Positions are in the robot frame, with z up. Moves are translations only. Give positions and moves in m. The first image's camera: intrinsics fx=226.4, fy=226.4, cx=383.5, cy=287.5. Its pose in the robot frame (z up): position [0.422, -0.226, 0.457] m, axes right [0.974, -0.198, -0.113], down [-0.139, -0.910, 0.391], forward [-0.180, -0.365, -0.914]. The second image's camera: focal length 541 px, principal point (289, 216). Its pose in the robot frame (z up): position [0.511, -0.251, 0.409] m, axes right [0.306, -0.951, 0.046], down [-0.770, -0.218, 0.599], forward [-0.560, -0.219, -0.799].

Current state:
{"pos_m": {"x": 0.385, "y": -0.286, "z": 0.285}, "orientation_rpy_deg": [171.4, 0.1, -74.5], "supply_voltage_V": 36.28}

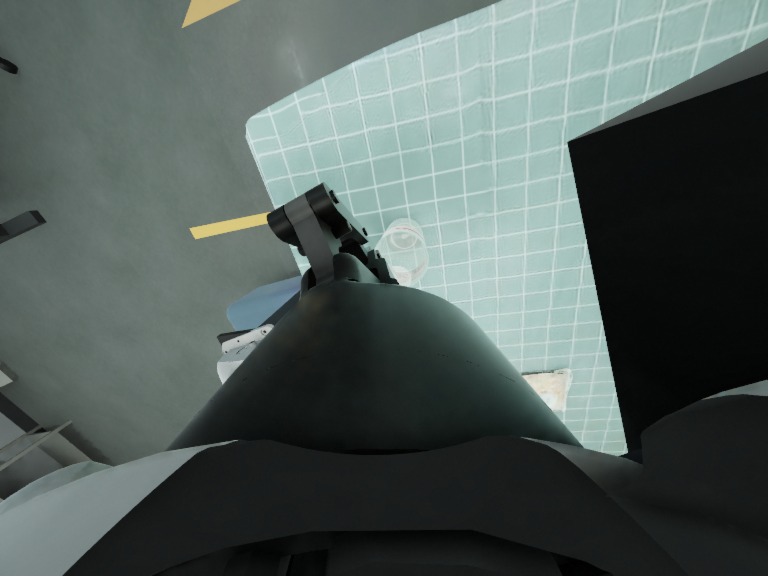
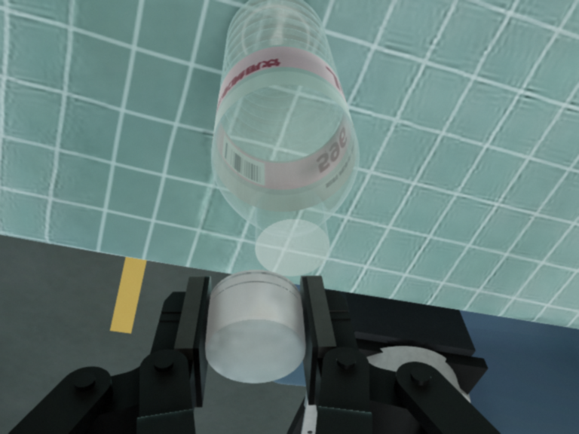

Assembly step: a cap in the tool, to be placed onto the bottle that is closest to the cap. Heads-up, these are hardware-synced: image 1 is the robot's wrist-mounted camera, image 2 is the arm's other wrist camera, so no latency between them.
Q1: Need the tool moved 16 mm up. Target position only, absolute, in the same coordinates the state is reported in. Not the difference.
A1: {"x": 0.385, "y": -0.286, "z": 0.301}
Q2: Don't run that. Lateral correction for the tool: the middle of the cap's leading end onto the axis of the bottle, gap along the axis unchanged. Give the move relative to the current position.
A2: {"x": 0.013, "y": -0.010, "z": 0.000}
